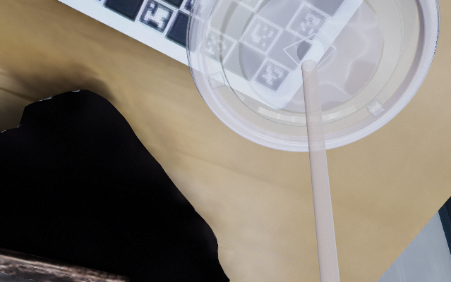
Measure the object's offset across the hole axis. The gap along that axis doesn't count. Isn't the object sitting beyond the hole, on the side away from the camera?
No
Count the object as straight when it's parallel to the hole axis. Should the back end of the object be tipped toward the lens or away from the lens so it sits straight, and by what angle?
Toward the lens, 8°
